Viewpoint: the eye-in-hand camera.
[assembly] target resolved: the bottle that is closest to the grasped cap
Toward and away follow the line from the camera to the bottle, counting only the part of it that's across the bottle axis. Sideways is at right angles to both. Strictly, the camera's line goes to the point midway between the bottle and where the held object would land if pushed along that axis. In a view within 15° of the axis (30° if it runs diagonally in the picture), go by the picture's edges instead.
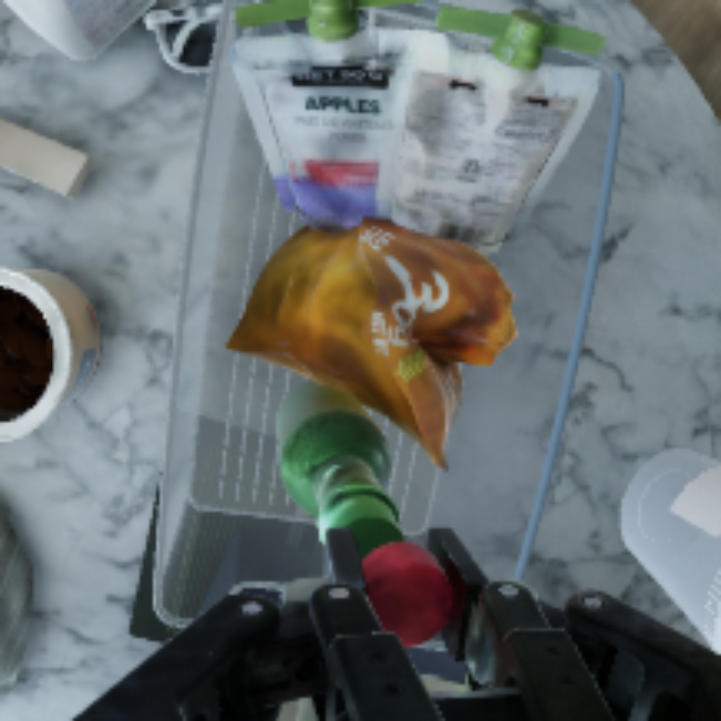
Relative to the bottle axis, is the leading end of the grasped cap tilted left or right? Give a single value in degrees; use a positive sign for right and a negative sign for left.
-0.3
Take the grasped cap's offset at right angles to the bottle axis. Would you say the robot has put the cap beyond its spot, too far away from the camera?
Yes
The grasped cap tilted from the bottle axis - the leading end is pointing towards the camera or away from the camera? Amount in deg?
Towards, 0.3 degrees
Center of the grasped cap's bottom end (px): (396, 583)
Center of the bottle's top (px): (369, 550)
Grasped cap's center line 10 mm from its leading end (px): (405, 601)
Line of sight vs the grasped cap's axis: 30.3 degrees
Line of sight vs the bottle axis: 26.2 degrees
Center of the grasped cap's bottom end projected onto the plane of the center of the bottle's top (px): (383, 552)
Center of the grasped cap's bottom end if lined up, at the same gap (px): (381, 581)
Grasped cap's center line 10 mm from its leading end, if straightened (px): (404, 601)
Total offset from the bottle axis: 4.3 mm
